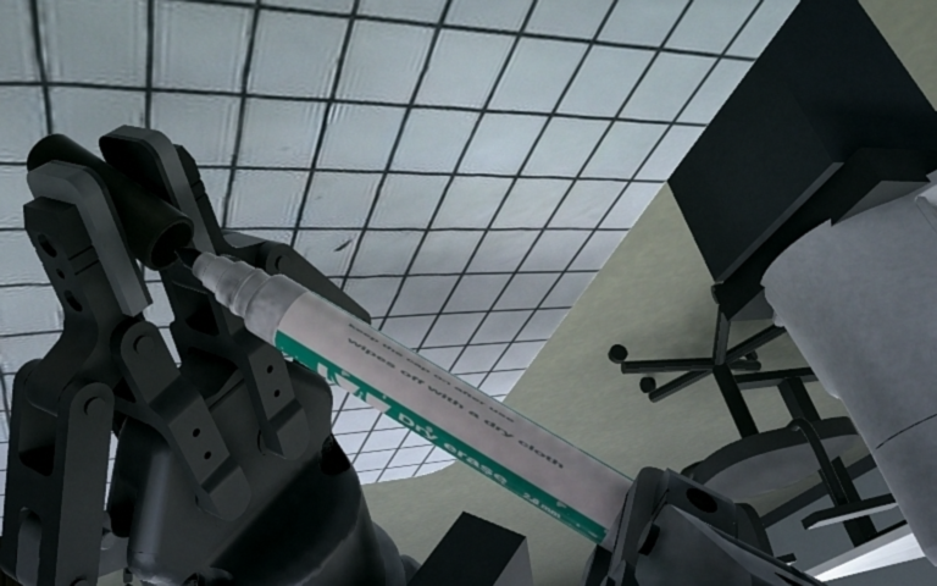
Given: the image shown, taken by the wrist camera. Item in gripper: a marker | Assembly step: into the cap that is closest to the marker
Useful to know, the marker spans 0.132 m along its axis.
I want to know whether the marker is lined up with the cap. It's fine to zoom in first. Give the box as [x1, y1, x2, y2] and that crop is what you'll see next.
[90, 180, 240, 330]
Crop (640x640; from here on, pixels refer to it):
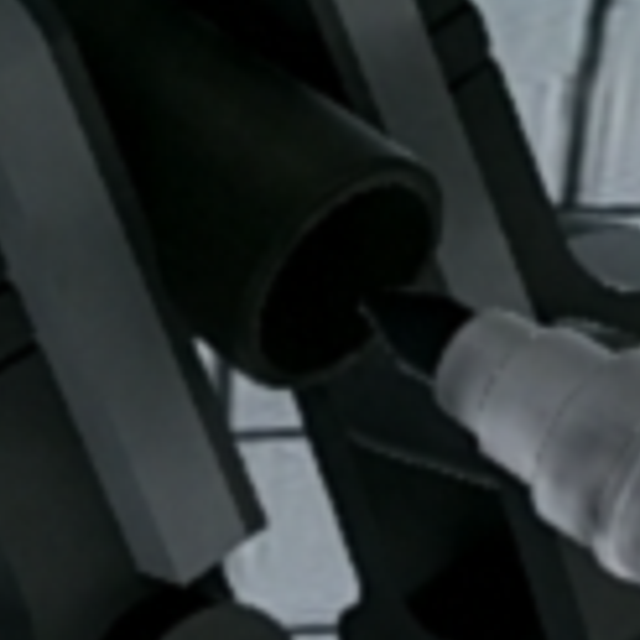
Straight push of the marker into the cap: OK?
No. Tilt the marker's back end 4° toward the bottom of the picture, pivoting on its leading end. Then push it straight in.
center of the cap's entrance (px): (347, 278)
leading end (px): (367, 295)
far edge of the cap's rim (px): (393, 312)
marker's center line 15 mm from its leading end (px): (569, 416)
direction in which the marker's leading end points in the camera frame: [-0.85, -0.48, 0.22]
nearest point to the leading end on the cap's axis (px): (357, 286)
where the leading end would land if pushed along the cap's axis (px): (357, 288)
